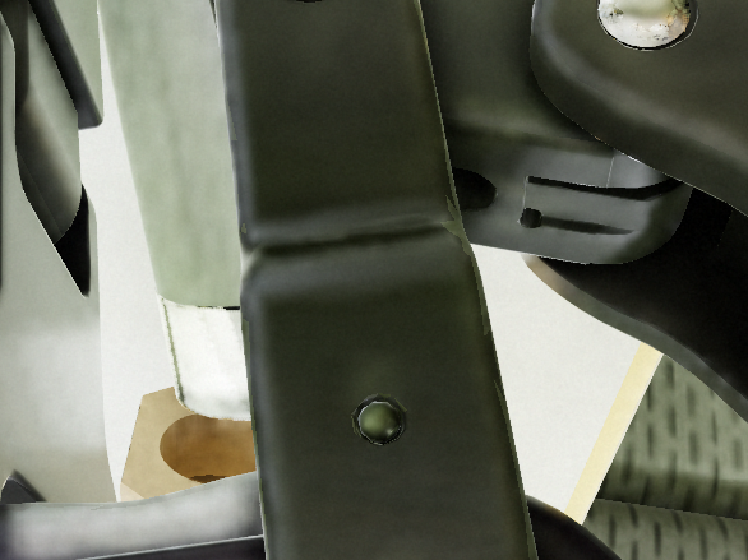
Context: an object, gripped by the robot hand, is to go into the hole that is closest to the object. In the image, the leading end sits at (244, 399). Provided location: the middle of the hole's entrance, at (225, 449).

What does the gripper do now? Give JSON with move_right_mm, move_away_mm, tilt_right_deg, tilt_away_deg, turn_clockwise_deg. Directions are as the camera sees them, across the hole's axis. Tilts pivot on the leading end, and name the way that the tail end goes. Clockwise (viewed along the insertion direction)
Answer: {"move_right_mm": -2.1, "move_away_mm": 3.4, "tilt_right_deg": 10, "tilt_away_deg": -14, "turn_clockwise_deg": 0}
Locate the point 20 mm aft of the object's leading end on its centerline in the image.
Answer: (219, 258)
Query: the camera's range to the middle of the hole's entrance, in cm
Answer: 16.6 cm
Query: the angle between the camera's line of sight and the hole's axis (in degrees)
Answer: 35
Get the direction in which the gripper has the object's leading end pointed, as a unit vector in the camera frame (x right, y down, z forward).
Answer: [0.12, 0.81, 0.57]
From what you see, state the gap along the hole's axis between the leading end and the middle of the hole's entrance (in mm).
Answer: 15.4
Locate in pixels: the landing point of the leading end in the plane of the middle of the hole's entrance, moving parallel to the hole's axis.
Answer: (240, 472)
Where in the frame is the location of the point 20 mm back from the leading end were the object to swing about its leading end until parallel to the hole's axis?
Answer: (250, 286)
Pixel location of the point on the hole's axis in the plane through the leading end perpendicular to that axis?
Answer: (227, 376)
